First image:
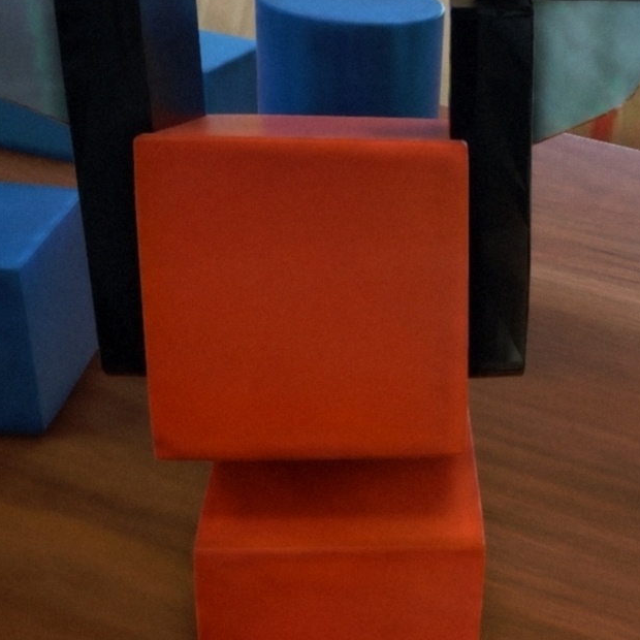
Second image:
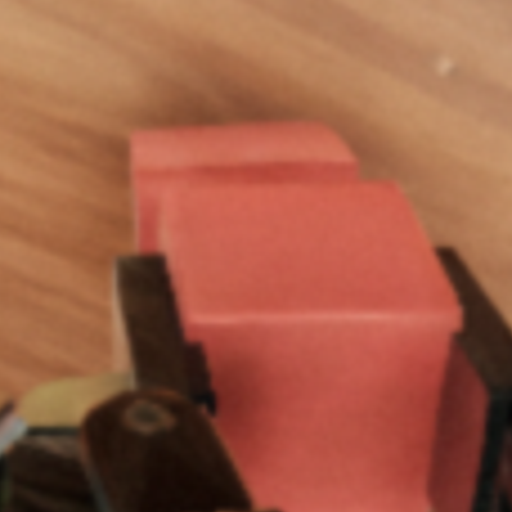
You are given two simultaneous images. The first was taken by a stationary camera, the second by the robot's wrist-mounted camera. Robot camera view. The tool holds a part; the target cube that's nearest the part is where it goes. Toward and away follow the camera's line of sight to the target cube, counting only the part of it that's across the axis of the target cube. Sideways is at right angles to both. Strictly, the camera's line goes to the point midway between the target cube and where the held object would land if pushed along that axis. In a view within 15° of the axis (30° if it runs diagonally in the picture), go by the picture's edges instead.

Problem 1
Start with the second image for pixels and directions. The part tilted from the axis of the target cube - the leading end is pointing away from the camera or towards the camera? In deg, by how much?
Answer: 15° towards
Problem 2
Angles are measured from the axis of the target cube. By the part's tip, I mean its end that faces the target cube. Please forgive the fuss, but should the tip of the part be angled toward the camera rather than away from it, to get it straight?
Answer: No
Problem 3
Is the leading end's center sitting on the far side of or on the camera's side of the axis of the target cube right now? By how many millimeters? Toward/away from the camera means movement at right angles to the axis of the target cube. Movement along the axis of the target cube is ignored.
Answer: 0.1 mm to the camera's side
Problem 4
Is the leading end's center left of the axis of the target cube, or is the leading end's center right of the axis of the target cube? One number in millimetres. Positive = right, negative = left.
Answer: 2.0
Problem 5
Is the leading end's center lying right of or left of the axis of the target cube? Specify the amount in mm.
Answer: 2.0 mm right
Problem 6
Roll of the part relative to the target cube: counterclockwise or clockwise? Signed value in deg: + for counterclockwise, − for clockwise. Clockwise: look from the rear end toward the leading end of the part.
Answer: -4
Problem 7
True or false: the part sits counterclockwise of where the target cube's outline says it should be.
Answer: False.
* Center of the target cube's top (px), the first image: (347, 458)
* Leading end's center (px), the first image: (330, 410)
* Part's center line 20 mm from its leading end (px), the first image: (324, 226)
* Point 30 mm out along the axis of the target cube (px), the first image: (351, 212)
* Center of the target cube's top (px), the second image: (252, 276)
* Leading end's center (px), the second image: (272, 283)
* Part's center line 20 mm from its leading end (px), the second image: (300, 374)
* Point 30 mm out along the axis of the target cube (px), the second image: (279, 347)
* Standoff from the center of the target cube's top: 6.9 mm
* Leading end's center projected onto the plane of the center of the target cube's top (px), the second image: (266, 269)
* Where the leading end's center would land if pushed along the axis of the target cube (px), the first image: (329, 462)
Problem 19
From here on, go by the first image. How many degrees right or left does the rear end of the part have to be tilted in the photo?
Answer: 2° right.
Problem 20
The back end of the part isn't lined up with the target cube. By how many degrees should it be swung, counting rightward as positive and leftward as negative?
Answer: +2°
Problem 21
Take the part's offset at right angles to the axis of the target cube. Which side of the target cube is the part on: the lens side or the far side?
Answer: the lens side
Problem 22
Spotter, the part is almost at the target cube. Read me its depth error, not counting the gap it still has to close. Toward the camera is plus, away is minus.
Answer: +0.7 mm
